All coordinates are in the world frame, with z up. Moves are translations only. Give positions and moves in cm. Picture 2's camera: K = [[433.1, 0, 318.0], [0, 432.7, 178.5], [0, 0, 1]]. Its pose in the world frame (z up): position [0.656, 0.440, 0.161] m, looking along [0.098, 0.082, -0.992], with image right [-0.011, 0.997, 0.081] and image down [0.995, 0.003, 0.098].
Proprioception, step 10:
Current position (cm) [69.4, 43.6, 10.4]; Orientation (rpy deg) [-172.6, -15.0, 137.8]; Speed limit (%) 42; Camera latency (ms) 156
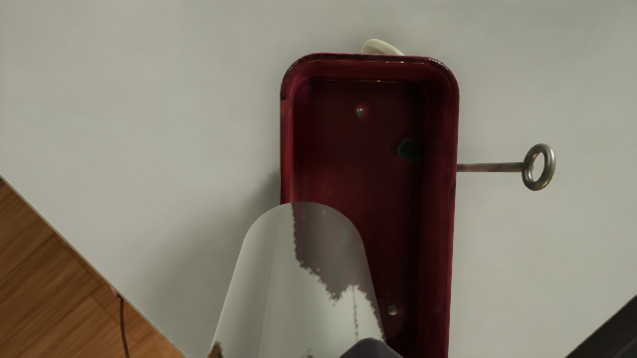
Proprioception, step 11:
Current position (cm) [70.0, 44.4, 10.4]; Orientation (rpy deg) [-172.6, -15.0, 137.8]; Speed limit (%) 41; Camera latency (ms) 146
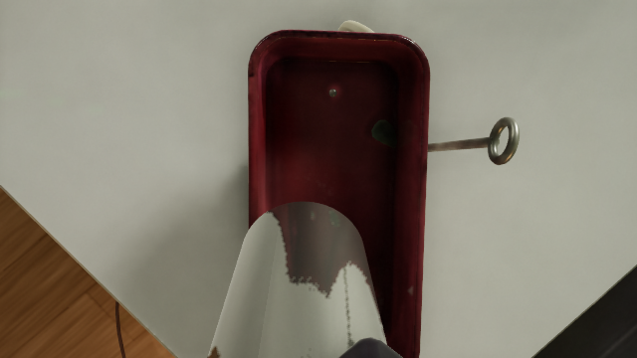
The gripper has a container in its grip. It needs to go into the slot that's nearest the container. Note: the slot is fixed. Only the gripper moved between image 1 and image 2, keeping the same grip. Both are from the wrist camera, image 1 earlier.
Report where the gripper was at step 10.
[69.4, 43.6, 10.4]
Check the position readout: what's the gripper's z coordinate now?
10.4 cm
